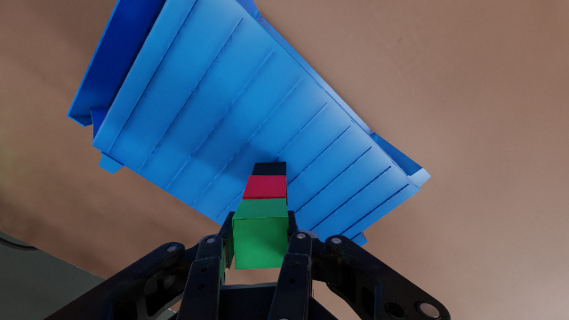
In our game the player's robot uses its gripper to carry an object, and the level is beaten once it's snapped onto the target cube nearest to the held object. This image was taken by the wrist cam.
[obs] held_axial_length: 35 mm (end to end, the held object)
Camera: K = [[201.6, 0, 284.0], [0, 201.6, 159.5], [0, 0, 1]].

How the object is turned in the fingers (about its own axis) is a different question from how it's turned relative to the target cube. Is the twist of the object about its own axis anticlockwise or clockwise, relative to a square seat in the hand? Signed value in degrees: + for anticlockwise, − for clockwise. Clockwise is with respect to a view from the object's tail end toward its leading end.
-1
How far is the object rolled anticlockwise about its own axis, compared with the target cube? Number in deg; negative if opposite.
1
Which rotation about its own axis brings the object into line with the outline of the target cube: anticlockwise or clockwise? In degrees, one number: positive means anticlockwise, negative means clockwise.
-1
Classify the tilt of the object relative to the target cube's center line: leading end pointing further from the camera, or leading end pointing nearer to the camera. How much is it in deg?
17° further
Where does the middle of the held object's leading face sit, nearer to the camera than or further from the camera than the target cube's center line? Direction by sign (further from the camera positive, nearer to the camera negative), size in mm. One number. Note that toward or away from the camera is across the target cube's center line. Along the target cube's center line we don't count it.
-0.1
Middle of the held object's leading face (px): (264, 219)
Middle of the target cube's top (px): (265, 214)
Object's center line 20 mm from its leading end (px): (262, 231)
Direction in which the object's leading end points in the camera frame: [-0.04, -0.14, 0.99]
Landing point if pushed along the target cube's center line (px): (265, 214)
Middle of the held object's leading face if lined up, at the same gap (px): (264, 219)
